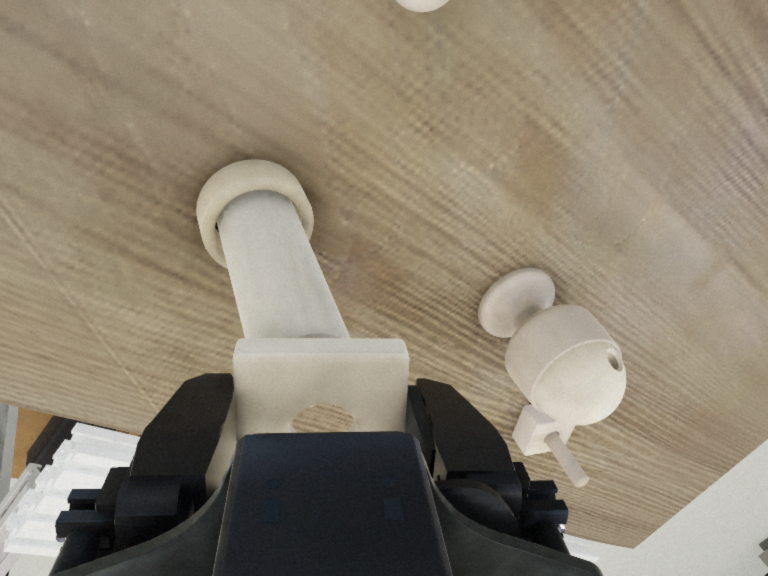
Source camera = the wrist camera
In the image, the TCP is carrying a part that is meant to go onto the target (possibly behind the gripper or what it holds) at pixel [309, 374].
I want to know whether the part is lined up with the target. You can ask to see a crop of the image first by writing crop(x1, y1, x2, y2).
crop(140, 290, 410, 560)
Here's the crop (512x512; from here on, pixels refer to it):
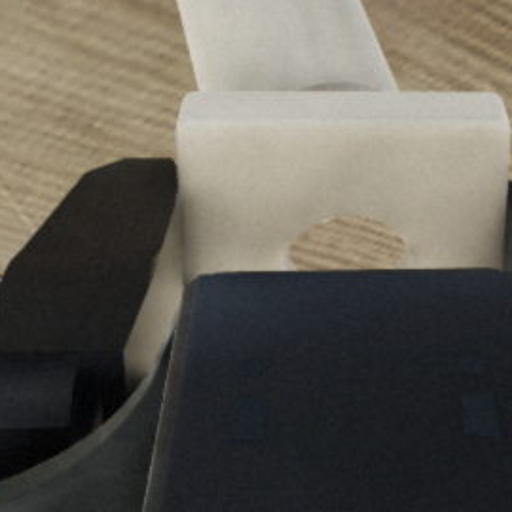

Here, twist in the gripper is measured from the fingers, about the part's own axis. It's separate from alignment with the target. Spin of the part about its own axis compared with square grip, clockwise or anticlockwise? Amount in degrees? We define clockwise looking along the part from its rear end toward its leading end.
1 degree anticlockwise

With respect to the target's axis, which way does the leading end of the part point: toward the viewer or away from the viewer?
Away

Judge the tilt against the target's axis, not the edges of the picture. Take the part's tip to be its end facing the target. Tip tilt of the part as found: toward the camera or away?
As found, the tip is tilted 19° away from the camera.

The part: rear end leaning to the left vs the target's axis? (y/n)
Yes

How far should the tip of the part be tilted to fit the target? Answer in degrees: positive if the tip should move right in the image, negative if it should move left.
-10°

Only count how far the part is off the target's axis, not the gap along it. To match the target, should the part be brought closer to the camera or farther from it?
Closer

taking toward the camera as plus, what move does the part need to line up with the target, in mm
+2.2 mm
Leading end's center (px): (343, 232)
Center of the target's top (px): (320, 160)
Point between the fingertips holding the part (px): (343, 224)
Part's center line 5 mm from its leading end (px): (344, 252)
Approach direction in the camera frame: [-0.34, -0.59, 0.73]
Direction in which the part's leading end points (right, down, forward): [-0.10, -0.37, 0.92]
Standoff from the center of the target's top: 12.7 mm
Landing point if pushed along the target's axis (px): (321, 170)
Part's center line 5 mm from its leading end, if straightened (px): (353, 258)
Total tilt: 21 degrees
